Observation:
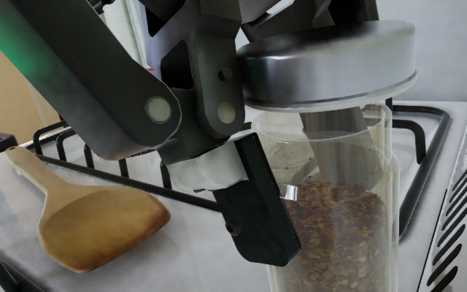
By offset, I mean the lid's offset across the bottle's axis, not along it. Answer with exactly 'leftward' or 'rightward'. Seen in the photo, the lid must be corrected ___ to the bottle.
leftward

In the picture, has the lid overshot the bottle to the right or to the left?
It has overshot to the right.

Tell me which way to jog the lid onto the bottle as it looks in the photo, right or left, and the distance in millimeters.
Left, 2 millimeters
